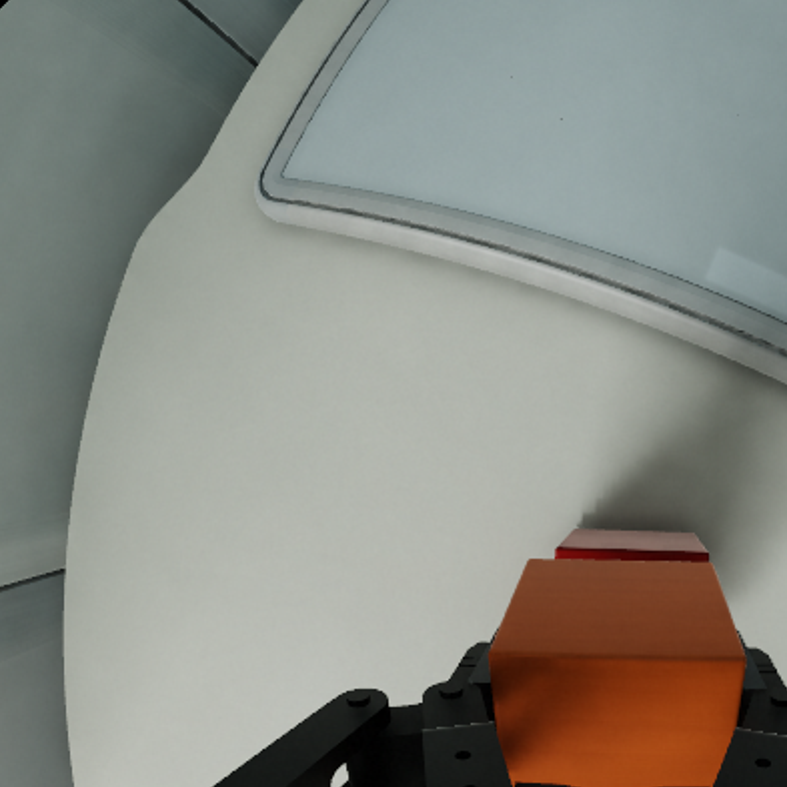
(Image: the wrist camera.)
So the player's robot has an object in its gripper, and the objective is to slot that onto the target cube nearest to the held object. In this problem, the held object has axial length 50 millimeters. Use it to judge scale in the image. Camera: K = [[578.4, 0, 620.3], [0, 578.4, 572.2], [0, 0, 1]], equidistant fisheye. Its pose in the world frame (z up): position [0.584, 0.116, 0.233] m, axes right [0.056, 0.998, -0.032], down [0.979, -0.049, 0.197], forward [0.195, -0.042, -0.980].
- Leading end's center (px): (618,640)
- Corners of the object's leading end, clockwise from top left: (527,557), (713,560), (699,711), (536,708)
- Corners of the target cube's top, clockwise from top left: (554,547), (710,553), (700,696), (554,690)
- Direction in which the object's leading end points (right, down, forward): [0.01, -0.39, 0.92]
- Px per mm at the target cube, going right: 3.1
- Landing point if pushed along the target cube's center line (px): (621,616)
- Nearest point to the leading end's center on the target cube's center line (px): (628,650)
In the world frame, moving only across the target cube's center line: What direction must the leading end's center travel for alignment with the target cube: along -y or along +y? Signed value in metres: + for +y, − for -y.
0.0025
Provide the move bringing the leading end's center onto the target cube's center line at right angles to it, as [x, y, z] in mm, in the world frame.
[3.2, 2.5, 0.0]
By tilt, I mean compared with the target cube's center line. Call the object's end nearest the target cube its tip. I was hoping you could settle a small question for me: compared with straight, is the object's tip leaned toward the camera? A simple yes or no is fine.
Yes
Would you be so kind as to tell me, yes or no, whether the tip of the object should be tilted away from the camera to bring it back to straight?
Yes
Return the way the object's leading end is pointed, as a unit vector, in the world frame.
[-0.20, -0.01, -0.98]
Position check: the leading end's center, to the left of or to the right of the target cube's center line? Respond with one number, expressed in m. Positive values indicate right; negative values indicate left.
-0.0029
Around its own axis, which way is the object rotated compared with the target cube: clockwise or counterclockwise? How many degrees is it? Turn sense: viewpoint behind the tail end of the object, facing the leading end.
Counterclockwise, 0.5°
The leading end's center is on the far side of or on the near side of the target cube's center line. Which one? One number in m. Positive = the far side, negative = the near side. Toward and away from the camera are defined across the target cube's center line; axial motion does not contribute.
-0.0028
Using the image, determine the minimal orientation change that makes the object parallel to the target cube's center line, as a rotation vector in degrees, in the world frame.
[1, -12, 0]
